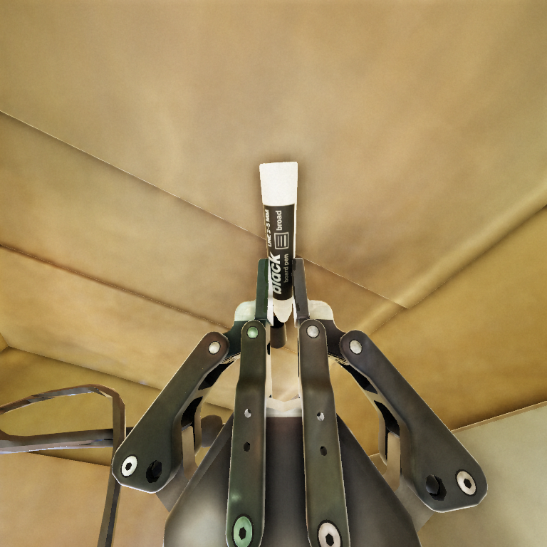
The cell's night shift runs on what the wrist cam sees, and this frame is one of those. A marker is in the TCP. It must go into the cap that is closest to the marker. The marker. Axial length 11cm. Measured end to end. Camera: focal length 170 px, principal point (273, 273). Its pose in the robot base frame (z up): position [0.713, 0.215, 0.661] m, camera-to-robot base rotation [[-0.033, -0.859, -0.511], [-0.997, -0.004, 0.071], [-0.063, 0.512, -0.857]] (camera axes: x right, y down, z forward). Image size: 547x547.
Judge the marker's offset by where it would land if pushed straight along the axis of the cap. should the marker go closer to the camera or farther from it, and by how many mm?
farther from the camera, 3.6 mm

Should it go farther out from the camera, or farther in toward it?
Farther out from the camera, 3.6 mm.

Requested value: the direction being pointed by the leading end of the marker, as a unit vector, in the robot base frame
[-1.00, -0.01, -0.06]

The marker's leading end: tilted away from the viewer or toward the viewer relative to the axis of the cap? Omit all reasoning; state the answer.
Away

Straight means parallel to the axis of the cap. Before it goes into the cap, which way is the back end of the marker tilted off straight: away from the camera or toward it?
The back end is tilted 4° toward the camera.

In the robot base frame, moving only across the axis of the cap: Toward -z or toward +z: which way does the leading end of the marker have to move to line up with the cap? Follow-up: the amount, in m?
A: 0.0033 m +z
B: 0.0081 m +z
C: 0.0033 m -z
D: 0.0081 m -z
C

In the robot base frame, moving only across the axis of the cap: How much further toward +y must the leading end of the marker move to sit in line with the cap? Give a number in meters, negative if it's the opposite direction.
0.0061

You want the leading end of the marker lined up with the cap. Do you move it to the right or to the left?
Left
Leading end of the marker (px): (283, 318)
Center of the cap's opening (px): (276, 322)
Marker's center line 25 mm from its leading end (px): (282, 296)
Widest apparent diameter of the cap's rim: 17 px
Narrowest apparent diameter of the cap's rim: 12 px
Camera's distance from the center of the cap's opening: 15.7 cm
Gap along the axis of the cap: 0.0082 m
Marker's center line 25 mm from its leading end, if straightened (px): (282, 294)
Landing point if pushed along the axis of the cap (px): (283, 325)
